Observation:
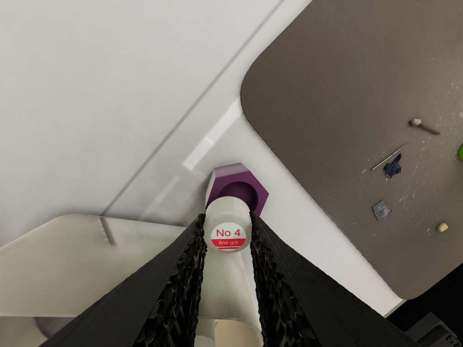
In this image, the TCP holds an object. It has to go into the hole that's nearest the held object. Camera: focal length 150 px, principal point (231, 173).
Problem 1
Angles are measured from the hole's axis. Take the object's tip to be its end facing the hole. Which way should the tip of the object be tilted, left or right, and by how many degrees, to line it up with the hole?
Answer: Left, 7.7 degrees

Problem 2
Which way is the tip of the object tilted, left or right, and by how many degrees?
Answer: Right, 7.7 degrees

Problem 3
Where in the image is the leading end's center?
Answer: (228, 216)

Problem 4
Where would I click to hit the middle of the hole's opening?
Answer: (237, 201)

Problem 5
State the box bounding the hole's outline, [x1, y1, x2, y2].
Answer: [216, 181, 258, 220]

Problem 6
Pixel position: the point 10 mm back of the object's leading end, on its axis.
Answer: (228, 225)

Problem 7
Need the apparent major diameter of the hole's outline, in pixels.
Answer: 42 px

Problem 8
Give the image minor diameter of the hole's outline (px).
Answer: 38 px

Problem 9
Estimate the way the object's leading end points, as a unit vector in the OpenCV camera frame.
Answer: [-0.02, -0.33, 0.94]

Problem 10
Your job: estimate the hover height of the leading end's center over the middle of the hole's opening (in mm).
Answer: 14.1 mm

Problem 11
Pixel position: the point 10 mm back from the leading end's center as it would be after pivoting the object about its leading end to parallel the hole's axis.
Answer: (230, 224)

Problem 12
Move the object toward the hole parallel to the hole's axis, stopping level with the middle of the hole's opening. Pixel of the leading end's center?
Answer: (225, 206)

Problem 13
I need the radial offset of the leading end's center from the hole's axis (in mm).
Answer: 9.9 mm
